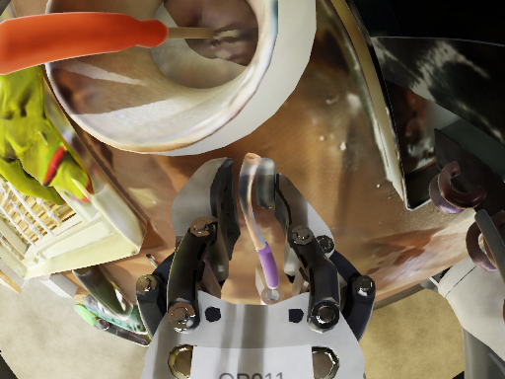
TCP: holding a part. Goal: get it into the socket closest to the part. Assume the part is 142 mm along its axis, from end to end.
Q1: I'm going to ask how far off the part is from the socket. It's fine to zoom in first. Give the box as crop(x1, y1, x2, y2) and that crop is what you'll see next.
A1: crop(220, 250, 320, 350)
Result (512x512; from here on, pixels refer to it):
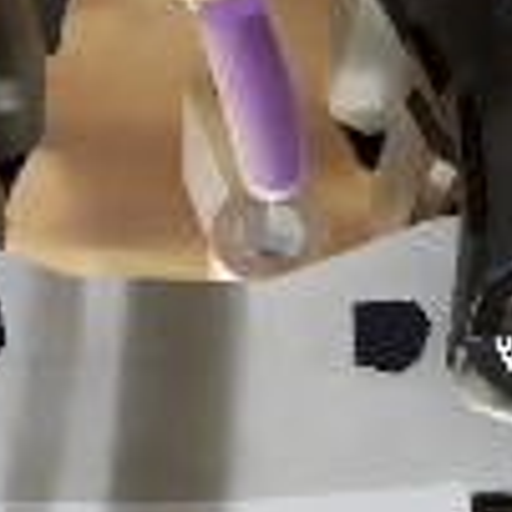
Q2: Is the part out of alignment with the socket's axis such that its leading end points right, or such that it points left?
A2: right
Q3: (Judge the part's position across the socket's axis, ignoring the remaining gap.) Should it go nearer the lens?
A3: Yes
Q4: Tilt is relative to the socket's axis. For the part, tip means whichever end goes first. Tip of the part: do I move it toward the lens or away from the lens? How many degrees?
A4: Toward the lens, 3°
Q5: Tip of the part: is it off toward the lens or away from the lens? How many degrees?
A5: Away from the lens, 3°
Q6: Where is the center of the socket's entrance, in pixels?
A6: [269, 233]
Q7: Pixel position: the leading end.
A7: [272, 173]
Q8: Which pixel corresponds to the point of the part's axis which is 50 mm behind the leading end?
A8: [245, 30]
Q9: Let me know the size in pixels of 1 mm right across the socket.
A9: 4.9
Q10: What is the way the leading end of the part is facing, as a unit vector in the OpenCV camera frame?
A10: [0.16, 0.77, 0.61]
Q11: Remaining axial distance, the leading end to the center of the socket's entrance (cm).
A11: 2.15 cm
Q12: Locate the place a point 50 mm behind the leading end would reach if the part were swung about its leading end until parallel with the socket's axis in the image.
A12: [290, 21]
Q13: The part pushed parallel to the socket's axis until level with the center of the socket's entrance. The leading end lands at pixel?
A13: [266, 222]
